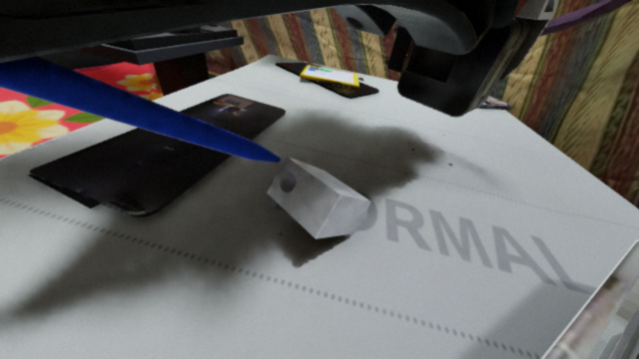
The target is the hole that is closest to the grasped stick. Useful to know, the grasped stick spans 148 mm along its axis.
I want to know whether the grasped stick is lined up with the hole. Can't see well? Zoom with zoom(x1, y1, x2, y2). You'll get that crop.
zoom(200, 100, 330, 230)
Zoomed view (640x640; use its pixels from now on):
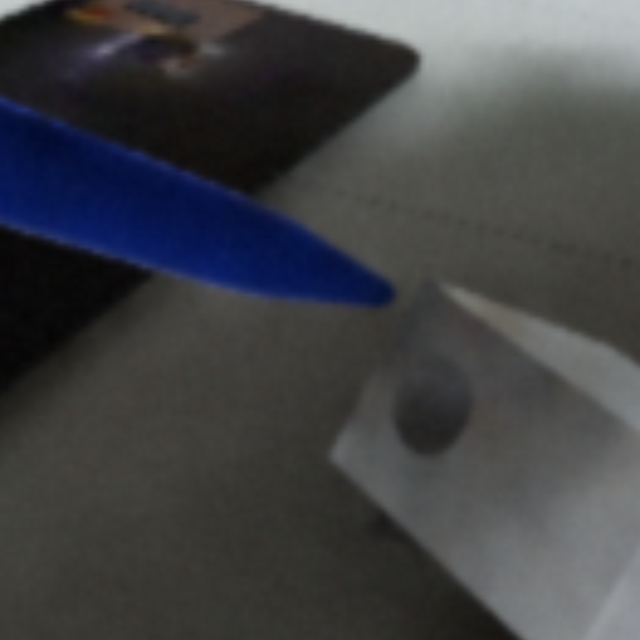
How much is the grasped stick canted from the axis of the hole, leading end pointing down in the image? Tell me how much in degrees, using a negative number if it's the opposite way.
0
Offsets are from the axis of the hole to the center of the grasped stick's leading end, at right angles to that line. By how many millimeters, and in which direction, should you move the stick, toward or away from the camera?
2 mm toward the camera
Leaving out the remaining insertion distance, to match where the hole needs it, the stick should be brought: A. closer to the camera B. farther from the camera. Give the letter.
A
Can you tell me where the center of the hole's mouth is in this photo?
[431, 405]
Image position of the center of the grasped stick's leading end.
[391, 296]
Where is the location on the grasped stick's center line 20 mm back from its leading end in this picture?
[168, 219]
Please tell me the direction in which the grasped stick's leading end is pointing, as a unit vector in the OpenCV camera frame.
[0.53, 0.16, 0.84]
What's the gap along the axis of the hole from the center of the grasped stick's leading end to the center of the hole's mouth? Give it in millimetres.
5 mm
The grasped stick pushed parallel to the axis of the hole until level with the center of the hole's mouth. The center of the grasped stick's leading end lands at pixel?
[434, 311]
